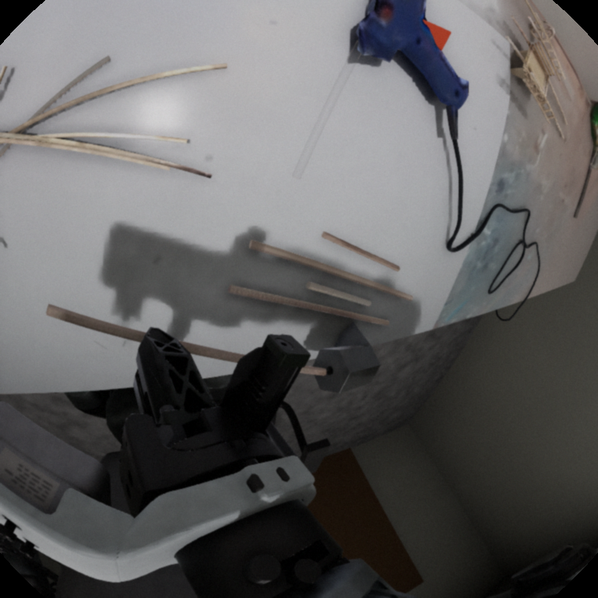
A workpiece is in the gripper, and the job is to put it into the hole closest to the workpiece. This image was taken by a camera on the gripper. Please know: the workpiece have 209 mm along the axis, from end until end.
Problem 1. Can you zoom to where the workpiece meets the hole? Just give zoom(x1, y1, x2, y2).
zoom(290, 320, 390, 420)
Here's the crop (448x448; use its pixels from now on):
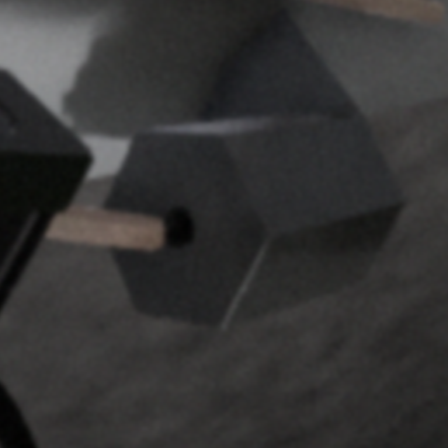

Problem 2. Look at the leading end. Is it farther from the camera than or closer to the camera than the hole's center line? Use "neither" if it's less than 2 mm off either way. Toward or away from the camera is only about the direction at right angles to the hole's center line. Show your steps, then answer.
Leading end at (153, 233), hole at (177, 228)
Gap along the axis ≈ 6.7 mm
Pushed straight in, it lands at (174, 229)
Its miss has a component of 3.1 px farther from the camera
Scale that way ≈ 3.89 px/mm
Offset = 3.1 / 3.89 = 0.8 mm
Answer: neither

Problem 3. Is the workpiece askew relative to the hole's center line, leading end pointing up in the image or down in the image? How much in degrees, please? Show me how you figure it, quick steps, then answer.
Leading end at (153, 233)
10 mm back along its center line: (116, 228)
If it were straight, that would be at (118, 240)
The difference has a component of 12.1 px up in the image
At about 5.31 px/mm, that's 12.1 / 5.31 = 2.3 mm
Its back end leans asin(2.3 / 10) = 13° that way, so its leading end points down in the image
Answer: 13 deg down

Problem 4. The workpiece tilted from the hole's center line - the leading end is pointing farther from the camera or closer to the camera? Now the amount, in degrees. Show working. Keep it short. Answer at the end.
Leading end at (153, 233)
10 mm back along its center line: (116, 228)
If it were straight, that would be at (118, 240)
The difference has a component of 1.3 px farther from the camera
At about 3.93 px/mm, that's 1.3 / 3.93 = 0.3 mm
Its back end leans asin(0.3 / 10) = 2° that way, so its leading end points closer to the camera
Answer: 2 deg closer
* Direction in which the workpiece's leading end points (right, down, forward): [0.76, 0.27, 0.60]
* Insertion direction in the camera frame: [0.71, 0.07, 0.70]
